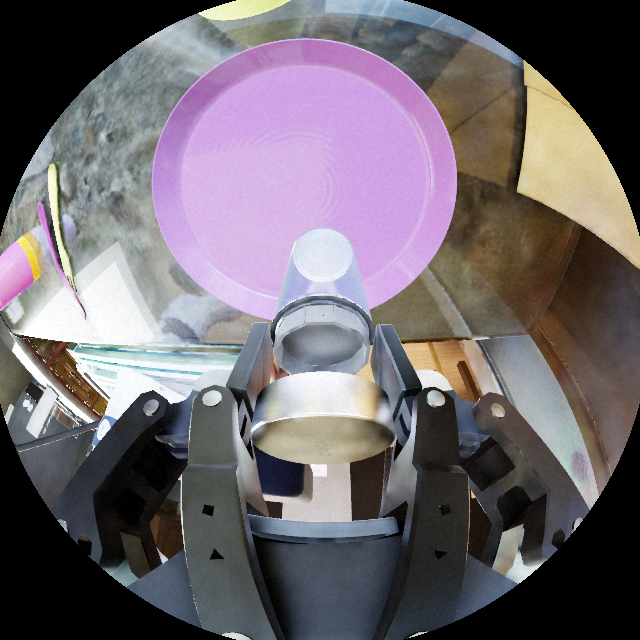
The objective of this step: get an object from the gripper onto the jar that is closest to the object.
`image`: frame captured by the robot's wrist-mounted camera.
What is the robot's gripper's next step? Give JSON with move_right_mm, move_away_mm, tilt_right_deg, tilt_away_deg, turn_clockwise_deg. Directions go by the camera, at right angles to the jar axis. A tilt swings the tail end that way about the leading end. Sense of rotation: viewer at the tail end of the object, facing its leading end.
{"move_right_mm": -0.4, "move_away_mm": -0.7, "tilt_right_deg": 0, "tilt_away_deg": 3, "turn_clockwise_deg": 0}
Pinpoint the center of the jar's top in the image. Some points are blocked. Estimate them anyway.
(322, 357)
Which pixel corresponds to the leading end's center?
(322, 411)
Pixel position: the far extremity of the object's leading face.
(322, 436)
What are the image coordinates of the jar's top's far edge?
(322, 383)
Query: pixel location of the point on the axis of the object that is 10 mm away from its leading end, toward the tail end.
(322, 439)
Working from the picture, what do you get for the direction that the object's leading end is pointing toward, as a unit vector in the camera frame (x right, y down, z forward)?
[0.01, -0.62, 0.78]
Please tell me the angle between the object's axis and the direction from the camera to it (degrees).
61°
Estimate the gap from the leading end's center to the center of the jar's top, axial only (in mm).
22.7 mm
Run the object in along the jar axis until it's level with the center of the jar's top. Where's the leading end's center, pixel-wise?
(323, 358)
